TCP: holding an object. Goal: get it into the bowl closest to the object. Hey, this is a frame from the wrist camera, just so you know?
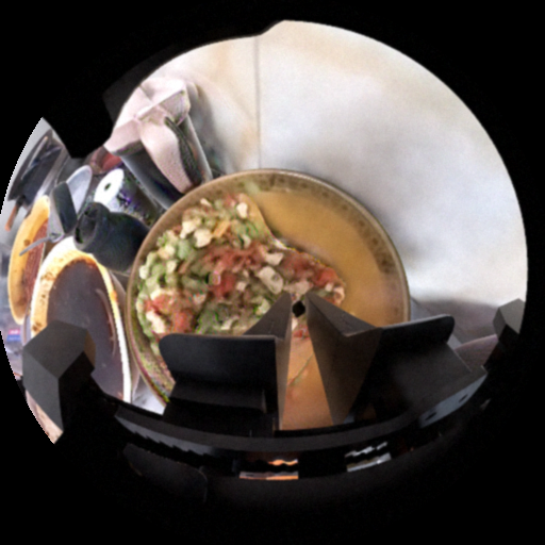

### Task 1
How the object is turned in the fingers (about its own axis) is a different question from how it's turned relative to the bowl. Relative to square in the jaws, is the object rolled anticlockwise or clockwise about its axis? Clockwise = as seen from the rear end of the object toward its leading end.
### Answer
Anticlockwise

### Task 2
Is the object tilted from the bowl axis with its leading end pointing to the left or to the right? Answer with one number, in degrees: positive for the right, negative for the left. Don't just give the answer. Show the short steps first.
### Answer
Leading end at [297, 307]
10 mm back along its center line: [300, 310]
If it were straight, that would be at [299, 307]
The difference has a component of 0.1 px to the right
At about 1.79 px/mm, that's 0.1 / 1.79 = 0.1 mm
Its rear end leans asin(0.1 / 10) = 1° that way, so its leading end points to the left
Answer: -1

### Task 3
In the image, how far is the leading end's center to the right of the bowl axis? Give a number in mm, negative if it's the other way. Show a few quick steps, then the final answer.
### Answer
Leading end at [297, 307], bowl at [264, 308]
Gap along the axis ≈ 1.3 mm
Pushed straight in, it lands at [296, 307]
Its miss has a component of 33.0 px to the right
Scale that way ≈ 1.65 px/mm
Offset = 33.0 / 1.65 = 20.0 mm
Answer: 20.0

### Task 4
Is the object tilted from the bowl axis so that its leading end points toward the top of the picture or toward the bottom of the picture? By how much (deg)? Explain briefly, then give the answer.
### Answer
Leading end at [297, 307]
10 mm back along its center line: [300, 310]
If it were straight, that would be at [299, 307]
The difference has a component of 2.4 px toward the bottom of the picture
At about 1.81 px/mm, that's 2.4 / 1.81 = 1.3 mm
Its rear end leans asin(1.3 / 10) = 7° that way, so its leading end points toward the top of the picture
Answer: Up, 7°

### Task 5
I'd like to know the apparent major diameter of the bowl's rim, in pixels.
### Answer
275 px

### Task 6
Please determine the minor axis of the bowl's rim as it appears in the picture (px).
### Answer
271 px

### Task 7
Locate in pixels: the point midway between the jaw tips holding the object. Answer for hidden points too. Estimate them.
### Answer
[295, 301]

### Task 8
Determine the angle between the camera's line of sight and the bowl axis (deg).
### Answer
2°

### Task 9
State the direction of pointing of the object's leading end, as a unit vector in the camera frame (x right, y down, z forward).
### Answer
[-0.02, 0.05, 1.00]

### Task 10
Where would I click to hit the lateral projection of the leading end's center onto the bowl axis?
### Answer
[263, 308]

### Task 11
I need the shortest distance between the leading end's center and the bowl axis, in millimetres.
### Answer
20.0 mm
